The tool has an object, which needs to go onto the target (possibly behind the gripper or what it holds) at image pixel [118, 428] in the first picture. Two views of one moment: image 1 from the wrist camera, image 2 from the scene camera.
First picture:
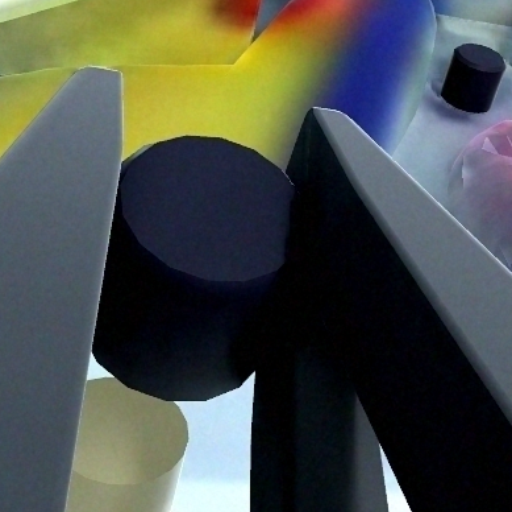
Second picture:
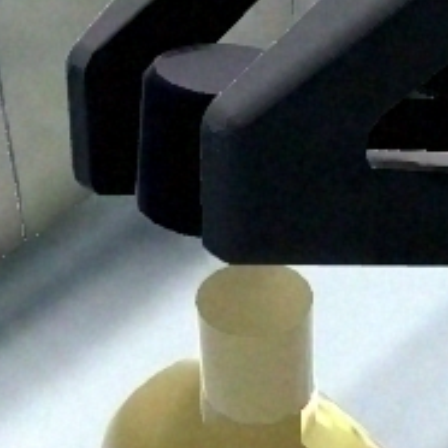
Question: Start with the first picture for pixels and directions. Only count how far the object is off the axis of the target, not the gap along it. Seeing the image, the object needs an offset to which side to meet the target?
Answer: The left
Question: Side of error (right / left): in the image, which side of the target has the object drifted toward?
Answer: Right
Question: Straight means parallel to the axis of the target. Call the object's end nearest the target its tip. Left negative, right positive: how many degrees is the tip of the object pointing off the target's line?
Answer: -3.8°
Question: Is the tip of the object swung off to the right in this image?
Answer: No.
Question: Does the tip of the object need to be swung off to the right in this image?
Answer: Yes.
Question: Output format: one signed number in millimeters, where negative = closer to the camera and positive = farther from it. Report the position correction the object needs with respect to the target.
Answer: -2
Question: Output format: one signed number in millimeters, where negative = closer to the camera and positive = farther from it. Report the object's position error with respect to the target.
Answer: 2
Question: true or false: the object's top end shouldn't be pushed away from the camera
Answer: false
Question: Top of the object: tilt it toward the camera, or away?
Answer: Away
